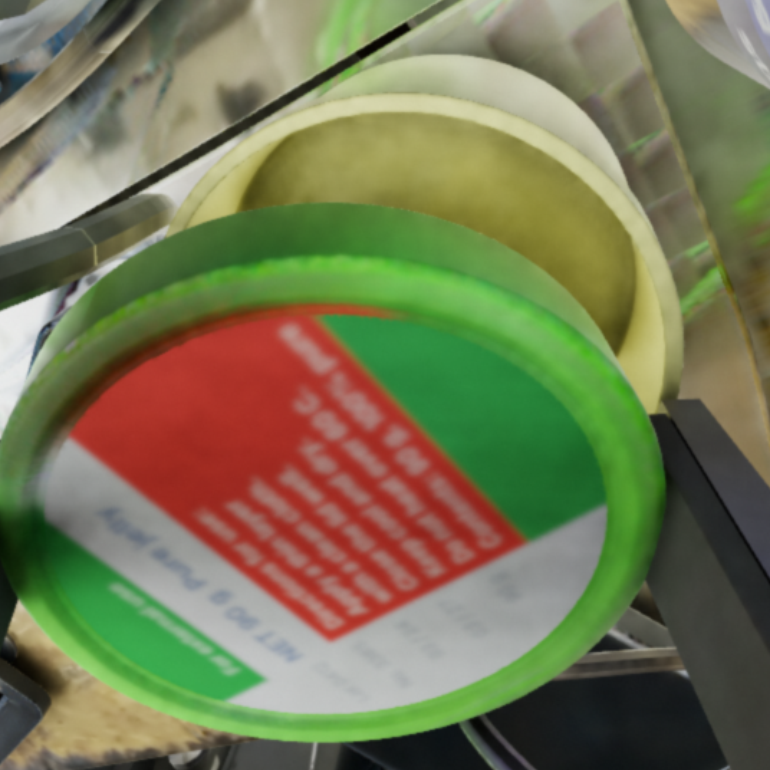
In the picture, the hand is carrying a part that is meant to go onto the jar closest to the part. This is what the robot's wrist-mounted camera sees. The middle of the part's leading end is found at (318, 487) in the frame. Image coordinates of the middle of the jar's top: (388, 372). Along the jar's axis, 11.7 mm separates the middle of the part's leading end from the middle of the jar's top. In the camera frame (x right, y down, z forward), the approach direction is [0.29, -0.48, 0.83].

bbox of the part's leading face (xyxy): [18, 200, 630, 669]
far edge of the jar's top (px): (317, 555)
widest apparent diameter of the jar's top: 540 px
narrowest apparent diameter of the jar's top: 477 px
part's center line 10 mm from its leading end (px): (320, 549)
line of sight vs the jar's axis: 28°
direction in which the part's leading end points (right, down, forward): [0.03, -0.58, 0.81]
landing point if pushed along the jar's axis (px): (339, 436)
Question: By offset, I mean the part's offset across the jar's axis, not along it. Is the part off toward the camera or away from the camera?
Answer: away from the camera
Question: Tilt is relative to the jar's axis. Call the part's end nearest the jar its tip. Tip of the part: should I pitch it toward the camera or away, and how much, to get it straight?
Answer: Away, 2°
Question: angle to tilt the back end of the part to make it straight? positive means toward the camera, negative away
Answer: +2°
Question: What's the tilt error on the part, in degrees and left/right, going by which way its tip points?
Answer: 16° left
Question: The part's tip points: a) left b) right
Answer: a
